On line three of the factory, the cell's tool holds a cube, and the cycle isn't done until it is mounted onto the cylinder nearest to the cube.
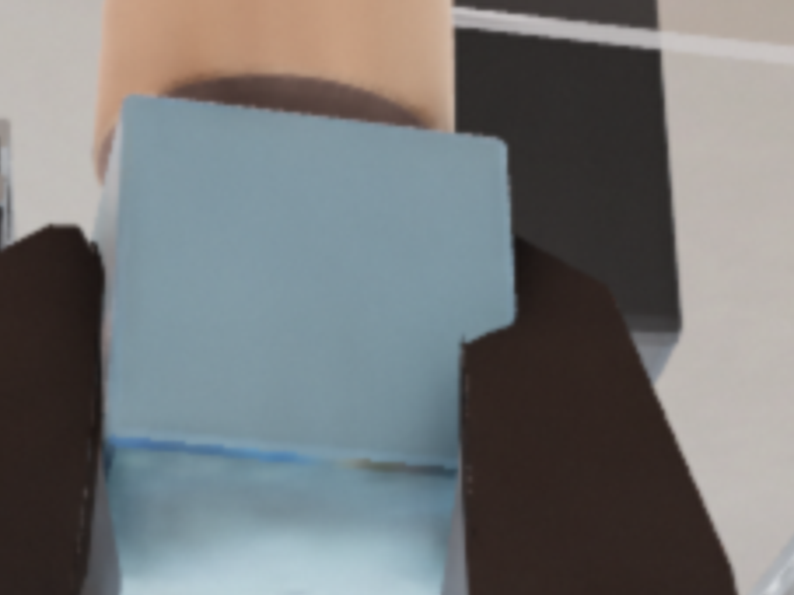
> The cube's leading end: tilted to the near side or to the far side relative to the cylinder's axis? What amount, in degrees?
2° to the far side
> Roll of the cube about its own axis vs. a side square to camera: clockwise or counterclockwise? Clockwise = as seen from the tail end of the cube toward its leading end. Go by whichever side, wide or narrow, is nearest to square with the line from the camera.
Clockwise
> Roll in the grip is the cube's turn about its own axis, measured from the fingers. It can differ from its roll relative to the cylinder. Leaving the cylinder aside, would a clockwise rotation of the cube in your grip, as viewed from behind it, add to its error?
Yes
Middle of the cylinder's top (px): [273, 176]
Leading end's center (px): [279, 218]
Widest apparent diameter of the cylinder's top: 366 px
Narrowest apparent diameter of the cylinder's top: 195 px
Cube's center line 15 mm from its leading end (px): [277, 384]
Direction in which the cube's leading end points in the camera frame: [0.01, -0.87, 0.48]
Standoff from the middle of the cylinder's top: 3.4 mm
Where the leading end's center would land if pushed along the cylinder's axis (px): [280, 182]
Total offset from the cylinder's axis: 1.0 mm
